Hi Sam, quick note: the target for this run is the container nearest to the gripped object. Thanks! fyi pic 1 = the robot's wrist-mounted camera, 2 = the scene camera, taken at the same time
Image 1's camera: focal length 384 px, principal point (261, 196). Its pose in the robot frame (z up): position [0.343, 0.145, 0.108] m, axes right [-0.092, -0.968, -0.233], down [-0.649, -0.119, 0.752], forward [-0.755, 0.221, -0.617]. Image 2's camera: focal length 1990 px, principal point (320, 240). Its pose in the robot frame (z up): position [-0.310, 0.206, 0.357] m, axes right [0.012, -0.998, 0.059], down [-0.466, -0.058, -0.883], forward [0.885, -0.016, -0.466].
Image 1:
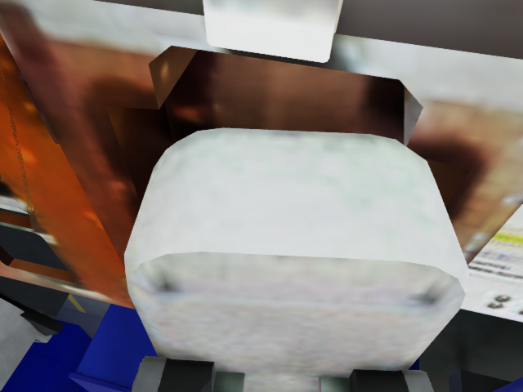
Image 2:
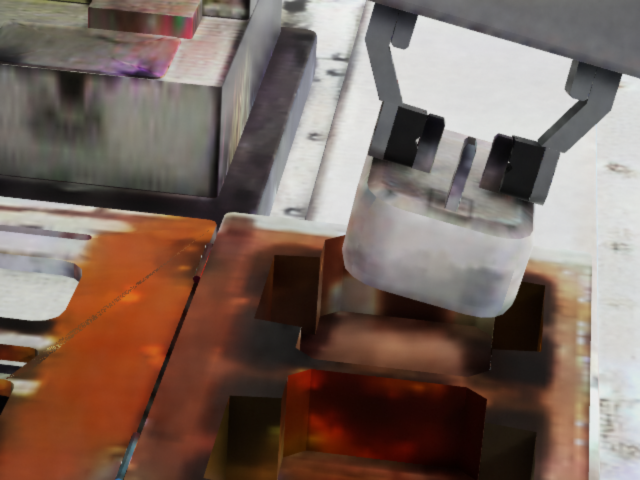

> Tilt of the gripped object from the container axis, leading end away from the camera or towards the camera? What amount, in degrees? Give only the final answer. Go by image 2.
Towards, 3°
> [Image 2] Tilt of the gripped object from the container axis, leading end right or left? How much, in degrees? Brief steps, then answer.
Leading end at (428, 256)
50 mm back along its center line: (472, 117)
If it were straight, that would be at (442, 115)
The difference has a component of 31.0 px right
At about 3.2 px/mm, that's 31.0 / 3.2 = 9.7 mm
Its back end leans asin(9.7 / 50) = 11° that way, so its leading end points left
Answer: Left, 11°
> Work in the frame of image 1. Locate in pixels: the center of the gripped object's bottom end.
(283, 245)
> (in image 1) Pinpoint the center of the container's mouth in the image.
(273, 192)
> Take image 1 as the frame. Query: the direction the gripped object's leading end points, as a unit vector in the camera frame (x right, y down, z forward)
[0.04, -0.73, 0.68]
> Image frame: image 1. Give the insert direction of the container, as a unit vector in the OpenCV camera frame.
[0.23, -0.75, 0.62]
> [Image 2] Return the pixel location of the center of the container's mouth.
(404, 301)
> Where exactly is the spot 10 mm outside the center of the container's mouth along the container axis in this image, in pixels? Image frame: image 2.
(406, 274)
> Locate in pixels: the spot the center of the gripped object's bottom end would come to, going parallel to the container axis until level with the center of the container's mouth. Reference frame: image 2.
(424, 302)
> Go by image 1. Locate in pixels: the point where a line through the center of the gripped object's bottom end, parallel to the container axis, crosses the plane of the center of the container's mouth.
(295, 195)
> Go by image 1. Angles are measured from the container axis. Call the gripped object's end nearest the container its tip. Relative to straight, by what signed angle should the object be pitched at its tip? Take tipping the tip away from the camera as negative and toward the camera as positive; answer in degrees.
+5°
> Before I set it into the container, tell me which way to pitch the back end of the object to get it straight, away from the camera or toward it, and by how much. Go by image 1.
Away from the camera by 5°
